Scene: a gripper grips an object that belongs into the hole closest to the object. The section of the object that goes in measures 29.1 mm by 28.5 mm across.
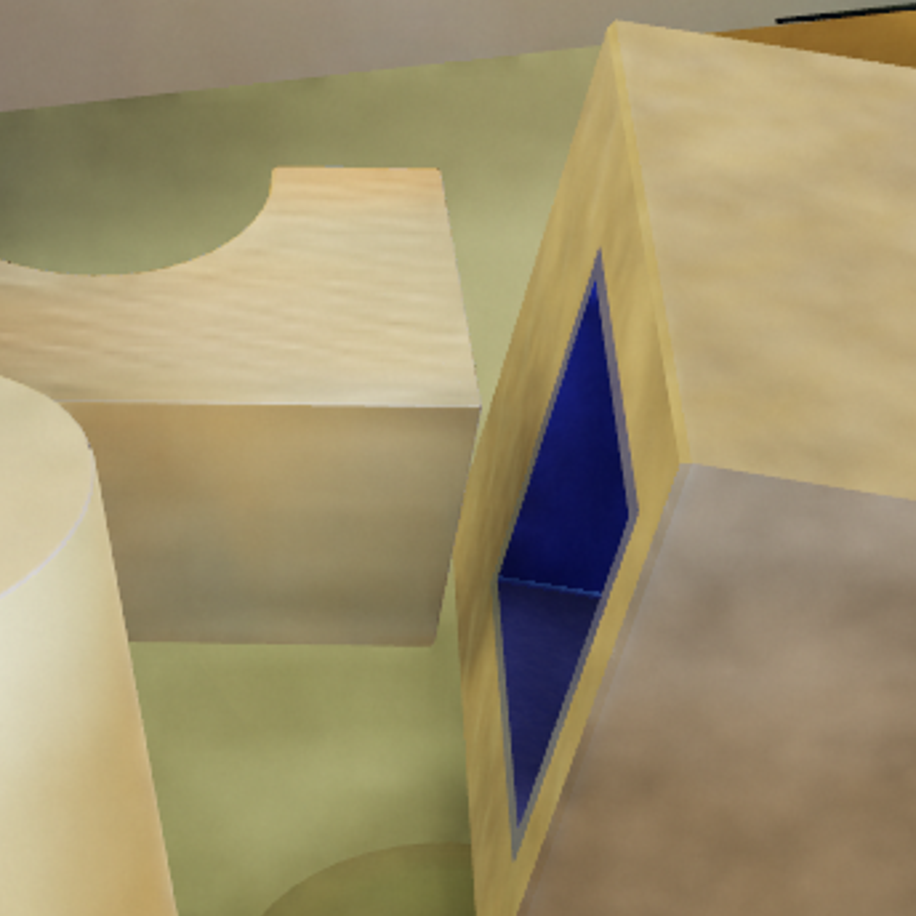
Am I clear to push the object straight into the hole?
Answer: No. Tilt the object's rear end 9 deg toward the top of the picture, pivoting on its leading end. Roll it 9 deg anticlockwise, as seen from its rear end. Shift the object 10 mm toward the bottom of the picture and 19 mm toward the viewer. Then guide it straight in.
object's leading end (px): [437, 407]
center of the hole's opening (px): [557, 551]
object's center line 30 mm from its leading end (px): [82, 404]
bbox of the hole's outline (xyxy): [497, 278, 629, 830]
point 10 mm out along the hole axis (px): [430, 529]
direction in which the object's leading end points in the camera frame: [1.00, 0.01, -0.03]
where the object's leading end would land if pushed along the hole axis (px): [532, 423]
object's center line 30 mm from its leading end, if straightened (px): [87, 349]
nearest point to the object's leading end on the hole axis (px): [455, 533]
